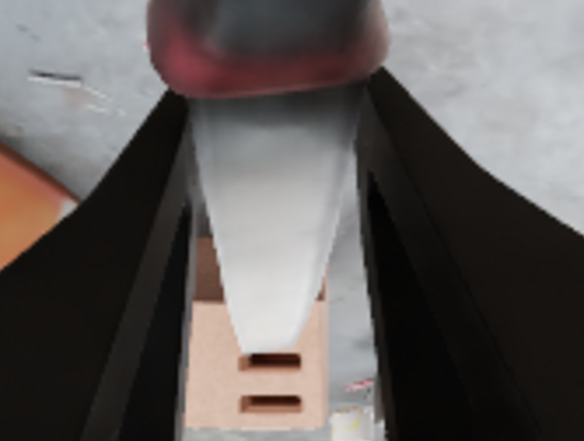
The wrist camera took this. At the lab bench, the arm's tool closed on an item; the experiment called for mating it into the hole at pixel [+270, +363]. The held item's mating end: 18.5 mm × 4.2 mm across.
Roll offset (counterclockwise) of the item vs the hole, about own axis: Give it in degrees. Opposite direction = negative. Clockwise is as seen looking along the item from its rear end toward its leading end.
+9.0

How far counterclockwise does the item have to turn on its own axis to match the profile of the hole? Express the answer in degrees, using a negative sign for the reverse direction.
-9.0

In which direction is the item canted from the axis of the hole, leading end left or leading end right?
left

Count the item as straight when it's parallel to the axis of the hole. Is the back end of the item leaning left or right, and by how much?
Right, 7.1°

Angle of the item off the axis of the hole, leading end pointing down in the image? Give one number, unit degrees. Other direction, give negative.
+13.3

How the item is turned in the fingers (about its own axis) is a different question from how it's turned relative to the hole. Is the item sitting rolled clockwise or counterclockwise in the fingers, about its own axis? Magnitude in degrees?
counterclockwise, 8.1°

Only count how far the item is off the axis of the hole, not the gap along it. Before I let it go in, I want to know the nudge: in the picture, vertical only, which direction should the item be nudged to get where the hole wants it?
Down

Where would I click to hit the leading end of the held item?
x=267, y=346

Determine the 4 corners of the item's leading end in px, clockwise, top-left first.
x=240, y=344, x=291, y=336, x=293, y=347, x=242, y=355

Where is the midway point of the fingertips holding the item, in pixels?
x=275, y=106

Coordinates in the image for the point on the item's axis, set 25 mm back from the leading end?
x=268, y=332

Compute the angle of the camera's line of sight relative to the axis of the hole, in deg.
7.7°

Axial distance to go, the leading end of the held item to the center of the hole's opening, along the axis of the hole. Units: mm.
Hard to tell when looking along the axis: probably 9 to 40 mm. A look from the side would help.

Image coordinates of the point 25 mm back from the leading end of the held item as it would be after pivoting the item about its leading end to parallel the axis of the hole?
x=257, y=350

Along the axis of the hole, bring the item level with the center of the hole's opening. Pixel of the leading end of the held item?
x=272, y=343
